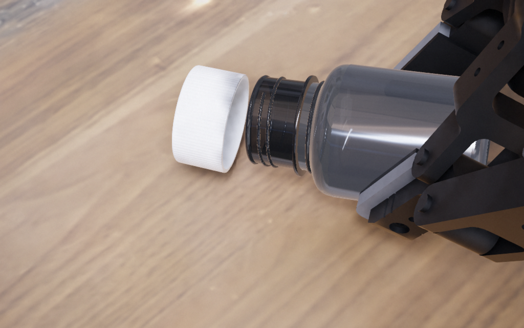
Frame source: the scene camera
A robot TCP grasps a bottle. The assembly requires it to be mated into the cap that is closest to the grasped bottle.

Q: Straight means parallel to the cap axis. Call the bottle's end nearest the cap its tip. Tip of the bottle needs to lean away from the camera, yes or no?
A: No

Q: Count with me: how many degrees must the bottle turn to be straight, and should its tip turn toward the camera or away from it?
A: 7.0 degrees, toward the camera.
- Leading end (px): [258, 119]
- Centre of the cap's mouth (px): [235, 123]
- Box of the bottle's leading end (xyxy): [243, 74, 271, 163]
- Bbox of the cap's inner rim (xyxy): [222, 78, 247, 168]
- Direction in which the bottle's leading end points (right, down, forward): [-0.95, -0.14, 0.27]
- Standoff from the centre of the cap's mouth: 7.8 mm
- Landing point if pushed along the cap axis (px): [237, 115]
